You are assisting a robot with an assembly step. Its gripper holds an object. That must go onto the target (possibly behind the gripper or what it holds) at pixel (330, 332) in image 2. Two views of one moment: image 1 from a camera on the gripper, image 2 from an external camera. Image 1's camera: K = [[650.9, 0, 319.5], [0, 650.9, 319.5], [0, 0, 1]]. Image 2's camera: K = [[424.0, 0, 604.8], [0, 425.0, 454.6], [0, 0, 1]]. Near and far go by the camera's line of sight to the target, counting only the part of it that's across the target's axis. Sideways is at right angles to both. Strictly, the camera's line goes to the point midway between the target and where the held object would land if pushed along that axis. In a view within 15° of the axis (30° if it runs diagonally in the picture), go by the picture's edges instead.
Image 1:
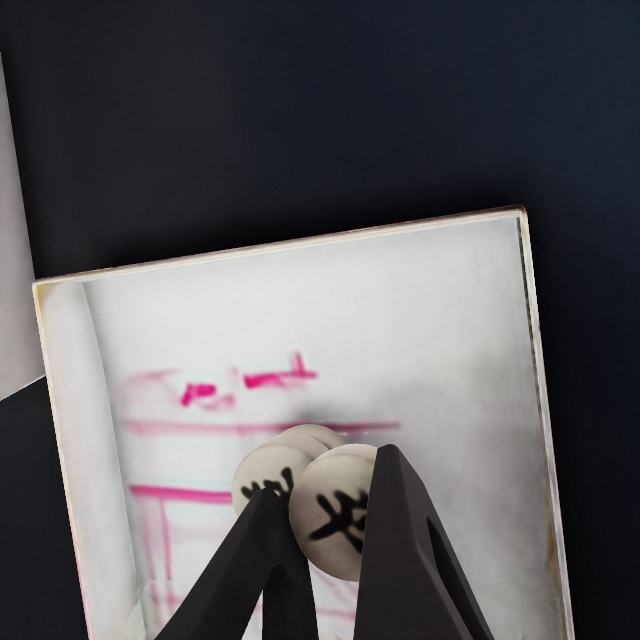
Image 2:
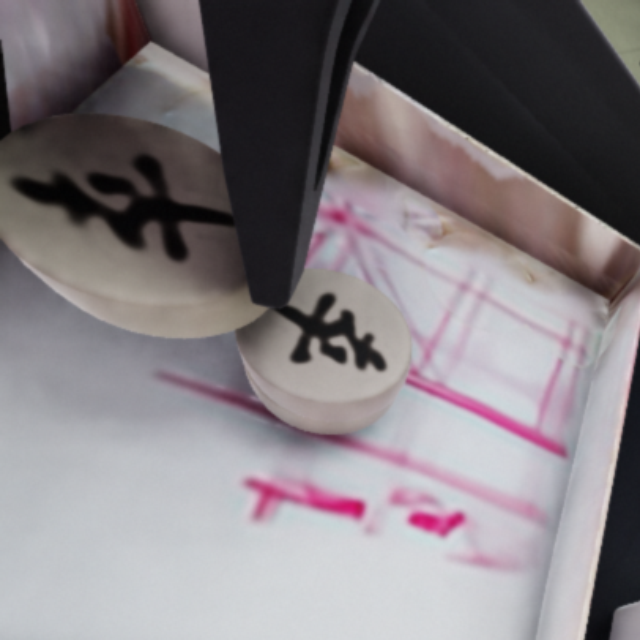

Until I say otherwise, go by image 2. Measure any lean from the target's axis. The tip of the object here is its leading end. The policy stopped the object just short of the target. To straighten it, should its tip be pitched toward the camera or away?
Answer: Its tip should be pitched toward the camera.
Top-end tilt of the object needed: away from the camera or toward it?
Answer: The top end needs tilting 3° away from the camera.
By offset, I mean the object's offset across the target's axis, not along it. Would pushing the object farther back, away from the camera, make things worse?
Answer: Yes
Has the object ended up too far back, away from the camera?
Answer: Yes
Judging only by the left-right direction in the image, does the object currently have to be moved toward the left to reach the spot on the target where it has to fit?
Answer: No
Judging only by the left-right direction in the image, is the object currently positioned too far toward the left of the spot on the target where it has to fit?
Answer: Yes
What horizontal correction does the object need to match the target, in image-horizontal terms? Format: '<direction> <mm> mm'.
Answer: right 16.7 mm
